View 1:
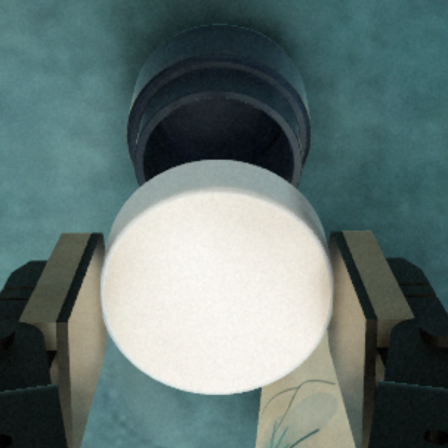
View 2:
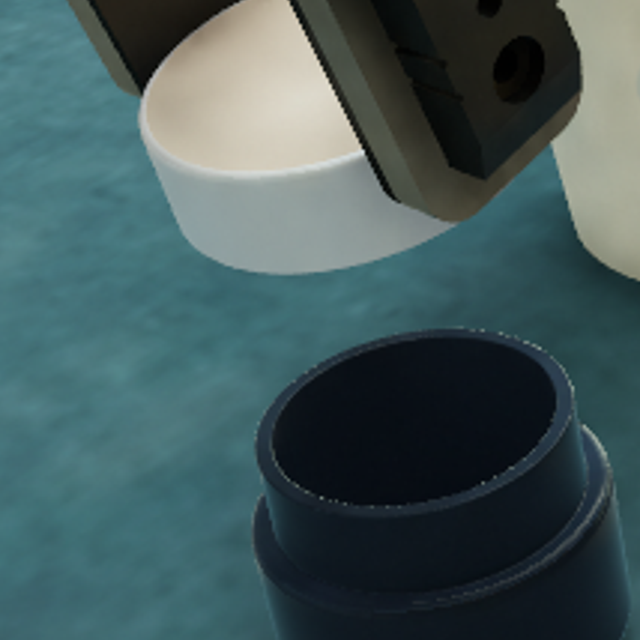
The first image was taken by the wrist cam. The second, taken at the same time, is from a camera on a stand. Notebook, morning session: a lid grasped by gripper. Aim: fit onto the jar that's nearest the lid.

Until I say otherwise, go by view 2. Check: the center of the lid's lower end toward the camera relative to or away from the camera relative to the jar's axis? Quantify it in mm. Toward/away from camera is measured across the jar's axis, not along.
Away, 0.4 mm
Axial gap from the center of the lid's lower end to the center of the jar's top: 33.5 mm
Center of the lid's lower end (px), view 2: (358, 155)
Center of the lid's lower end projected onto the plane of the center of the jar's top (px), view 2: (413, 415)
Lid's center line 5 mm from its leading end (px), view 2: (344, 116)
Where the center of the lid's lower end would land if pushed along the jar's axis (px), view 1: (219, 166)
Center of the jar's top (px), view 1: (218, 165)
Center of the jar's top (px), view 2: (413, 417)
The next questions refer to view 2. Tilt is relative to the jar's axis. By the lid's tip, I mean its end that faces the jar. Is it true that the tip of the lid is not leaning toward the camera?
Yes
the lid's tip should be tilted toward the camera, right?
yes
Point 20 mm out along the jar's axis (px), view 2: (381, 266)
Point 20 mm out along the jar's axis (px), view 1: (216, 218)
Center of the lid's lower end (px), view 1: (217, 261)
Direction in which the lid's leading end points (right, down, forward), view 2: [0.24, 0.78, 0.58]
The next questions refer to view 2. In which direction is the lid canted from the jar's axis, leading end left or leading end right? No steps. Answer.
Right
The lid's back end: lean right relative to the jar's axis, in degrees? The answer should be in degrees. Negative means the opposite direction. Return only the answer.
-7
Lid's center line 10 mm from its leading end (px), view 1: (217, 290)
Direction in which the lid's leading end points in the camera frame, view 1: [-0.01, -0.33, 0.94]
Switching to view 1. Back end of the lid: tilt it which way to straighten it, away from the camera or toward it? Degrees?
Away from the camera, 8°
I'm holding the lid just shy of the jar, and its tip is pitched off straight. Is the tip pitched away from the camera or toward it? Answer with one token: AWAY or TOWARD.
AWAY
